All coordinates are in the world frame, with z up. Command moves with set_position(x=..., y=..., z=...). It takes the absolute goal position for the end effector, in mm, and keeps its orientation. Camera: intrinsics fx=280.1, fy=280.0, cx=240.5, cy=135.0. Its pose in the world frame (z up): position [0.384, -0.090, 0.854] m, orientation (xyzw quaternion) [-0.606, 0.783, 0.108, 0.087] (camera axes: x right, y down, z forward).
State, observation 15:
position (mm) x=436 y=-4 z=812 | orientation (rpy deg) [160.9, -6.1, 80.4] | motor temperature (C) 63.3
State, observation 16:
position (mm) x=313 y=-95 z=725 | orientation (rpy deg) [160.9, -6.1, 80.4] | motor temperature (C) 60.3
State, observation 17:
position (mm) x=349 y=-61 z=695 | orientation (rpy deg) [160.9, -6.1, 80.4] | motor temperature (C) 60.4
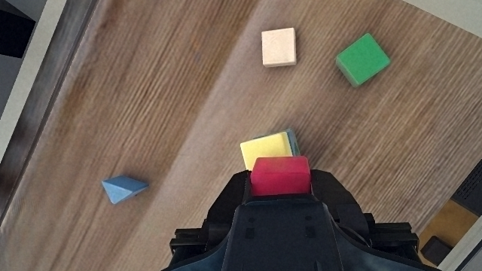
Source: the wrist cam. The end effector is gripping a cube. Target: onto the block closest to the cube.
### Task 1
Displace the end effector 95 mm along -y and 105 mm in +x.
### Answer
set_position(x=454, y=-156, z=695)
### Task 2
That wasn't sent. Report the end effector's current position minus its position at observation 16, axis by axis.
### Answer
x=36 y=34 z=-30
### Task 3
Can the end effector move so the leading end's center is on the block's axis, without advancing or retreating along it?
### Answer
set_position(x=347, y=-51, z=695)
